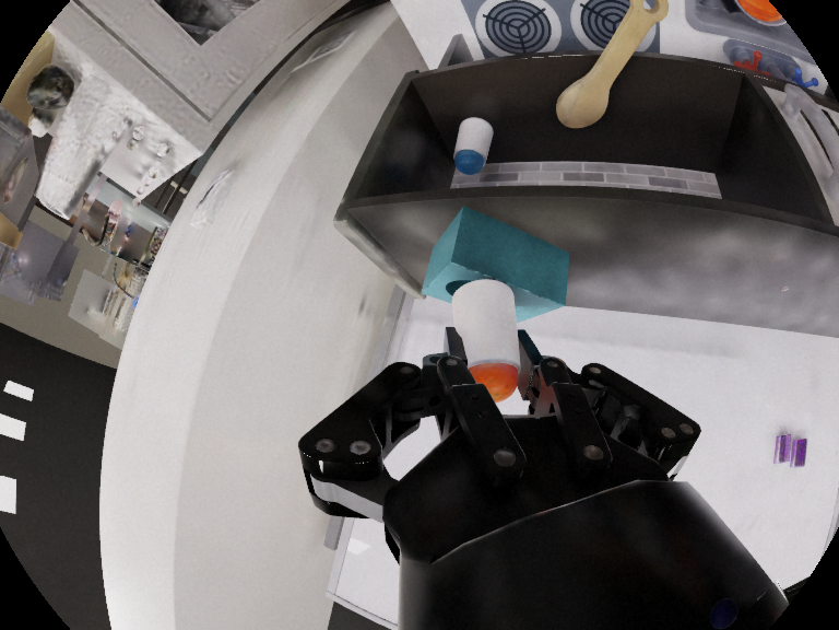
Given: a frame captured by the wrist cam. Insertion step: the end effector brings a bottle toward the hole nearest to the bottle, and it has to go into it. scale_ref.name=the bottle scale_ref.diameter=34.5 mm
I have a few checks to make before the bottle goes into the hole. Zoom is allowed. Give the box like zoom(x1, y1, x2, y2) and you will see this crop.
zoom(370, 240, 560, 430)
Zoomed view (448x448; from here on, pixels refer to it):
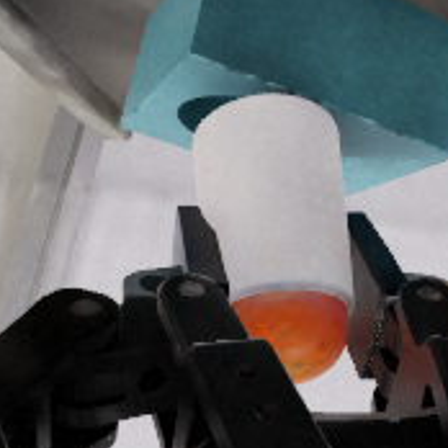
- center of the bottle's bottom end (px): (265, 137)
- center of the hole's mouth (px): (249, 128)
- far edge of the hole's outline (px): (245, 152)
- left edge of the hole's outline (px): (176, 113)
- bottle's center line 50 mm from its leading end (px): (282, 337)
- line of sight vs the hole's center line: 68.9°
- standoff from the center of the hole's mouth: 5.9 mm
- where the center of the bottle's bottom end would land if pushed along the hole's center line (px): (269, 114)
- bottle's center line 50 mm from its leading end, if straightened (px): (220, 347)
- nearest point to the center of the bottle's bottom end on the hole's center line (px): (244, 149)
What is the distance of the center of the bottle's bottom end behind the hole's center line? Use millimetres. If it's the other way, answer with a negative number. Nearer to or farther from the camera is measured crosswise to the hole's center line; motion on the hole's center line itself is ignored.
-11.6
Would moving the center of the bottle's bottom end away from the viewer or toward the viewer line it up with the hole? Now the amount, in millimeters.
away, 11.6 mm
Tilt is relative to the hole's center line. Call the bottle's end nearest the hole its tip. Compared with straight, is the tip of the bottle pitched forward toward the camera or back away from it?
The tip is pitched back away from the camera.
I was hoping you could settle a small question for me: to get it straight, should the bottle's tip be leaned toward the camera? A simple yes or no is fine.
Yes
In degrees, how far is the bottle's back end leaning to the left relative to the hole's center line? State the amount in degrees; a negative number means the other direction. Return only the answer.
-13.5
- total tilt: 21.3°
